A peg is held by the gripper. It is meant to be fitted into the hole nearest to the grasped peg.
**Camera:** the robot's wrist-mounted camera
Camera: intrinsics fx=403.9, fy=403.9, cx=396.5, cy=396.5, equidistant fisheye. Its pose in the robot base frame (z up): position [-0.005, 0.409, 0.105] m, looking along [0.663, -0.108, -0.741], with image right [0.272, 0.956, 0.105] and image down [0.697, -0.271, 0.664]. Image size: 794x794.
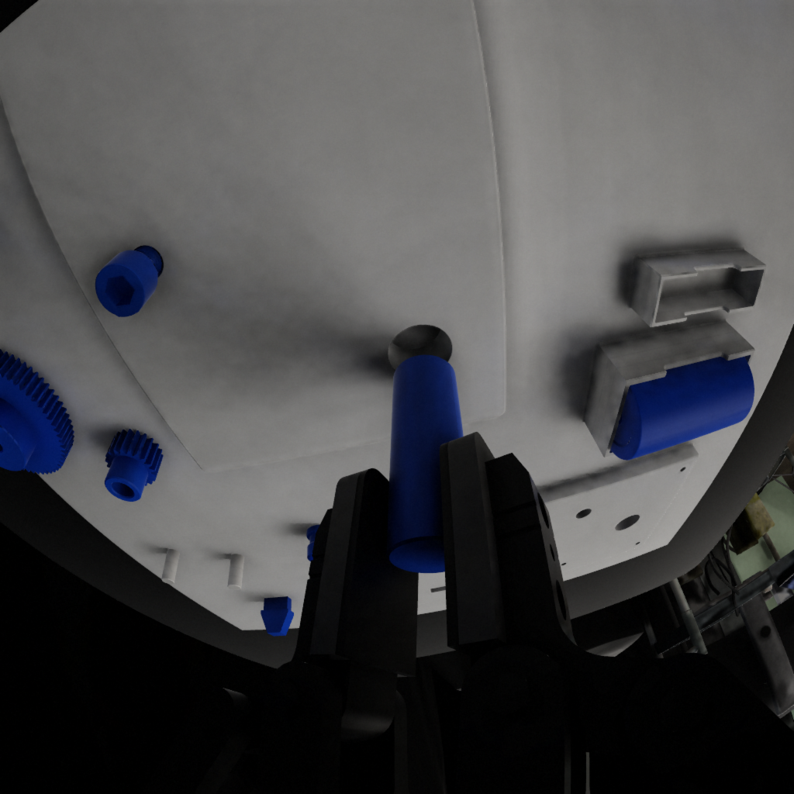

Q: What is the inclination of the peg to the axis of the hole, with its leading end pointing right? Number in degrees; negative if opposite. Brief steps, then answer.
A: Leading end at x=424, y=378
30 mm back along its center line: x=428, y=473
If it were straight, that would be at x=446, y=470
The difference has a component of 18.5 px left
At about 4.86 px/mm, that's 18.5 / 4.86 = 3.8 mm
Its tail end leans asin(3.8 / 30) = 7° that way, so its leading end points right
Final answer: 7
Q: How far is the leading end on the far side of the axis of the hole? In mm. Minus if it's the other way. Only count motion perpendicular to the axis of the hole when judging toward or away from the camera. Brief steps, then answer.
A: Leading end at x=424, y=378, hole at x=420, y=352
Gap along the axis ≈ 5.8 mm
Pushed straight in, it lands at x=421, y=364
Its miss has a component of 12.2 px farther from the camera
Scale that way ≈ 2.98 px/mm
Offset = 12.2 / 2.98 = 4.1 mm
Final answer: 4.1
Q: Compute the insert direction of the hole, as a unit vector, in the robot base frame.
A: [0.00, 0.00, -1.00]
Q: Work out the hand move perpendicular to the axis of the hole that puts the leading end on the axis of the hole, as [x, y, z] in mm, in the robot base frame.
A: [-4.0, 0.8, 0.0]
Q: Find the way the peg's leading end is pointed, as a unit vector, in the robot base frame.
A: [0.01, 0.13, -0.99]
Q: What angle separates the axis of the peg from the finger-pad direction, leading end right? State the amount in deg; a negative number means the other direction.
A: 0
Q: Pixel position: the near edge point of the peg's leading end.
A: x=418, y=354
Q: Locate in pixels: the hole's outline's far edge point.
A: x=426, y=376
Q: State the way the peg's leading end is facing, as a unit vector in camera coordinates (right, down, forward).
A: [0.02, -0.69, 0.73]
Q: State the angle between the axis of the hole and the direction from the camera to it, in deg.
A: 37°
